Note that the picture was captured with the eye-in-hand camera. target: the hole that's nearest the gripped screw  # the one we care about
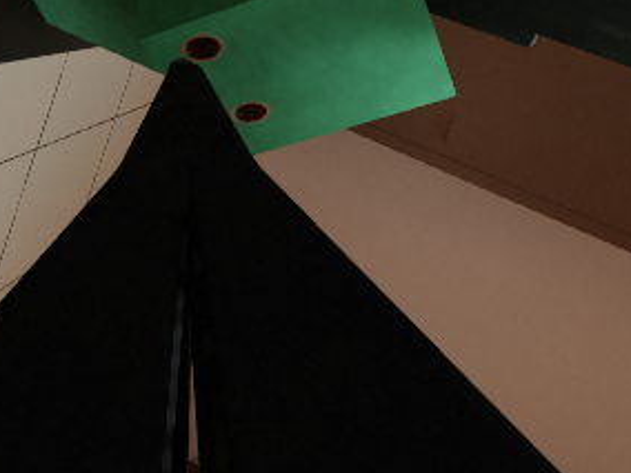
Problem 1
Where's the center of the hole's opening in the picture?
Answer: (202, 48)
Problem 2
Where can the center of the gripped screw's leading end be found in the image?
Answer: (181, 67)
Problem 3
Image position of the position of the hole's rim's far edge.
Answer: (203, 59)
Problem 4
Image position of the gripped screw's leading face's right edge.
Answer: (195, 66)
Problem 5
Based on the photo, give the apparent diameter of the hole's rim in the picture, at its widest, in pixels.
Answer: 36 px
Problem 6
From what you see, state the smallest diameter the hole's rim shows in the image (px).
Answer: 23 px
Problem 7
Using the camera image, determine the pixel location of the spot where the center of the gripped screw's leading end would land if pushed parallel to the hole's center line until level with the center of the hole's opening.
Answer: (181, 56)
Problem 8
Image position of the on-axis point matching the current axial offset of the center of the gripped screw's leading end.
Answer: (203, 59)
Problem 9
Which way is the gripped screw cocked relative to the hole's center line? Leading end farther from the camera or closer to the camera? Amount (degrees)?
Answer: farther, 19°
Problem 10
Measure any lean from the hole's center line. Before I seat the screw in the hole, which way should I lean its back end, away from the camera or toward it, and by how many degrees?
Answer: Away from the camera, by 19 degrees.
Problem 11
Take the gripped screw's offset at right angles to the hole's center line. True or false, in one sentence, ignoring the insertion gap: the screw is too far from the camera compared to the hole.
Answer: True, it is too far from the camera.
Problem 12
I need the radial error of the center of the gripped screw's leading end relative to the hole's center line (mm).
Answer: 4 mm
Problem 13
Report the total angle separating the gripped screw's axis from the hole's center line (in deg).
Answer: 19°
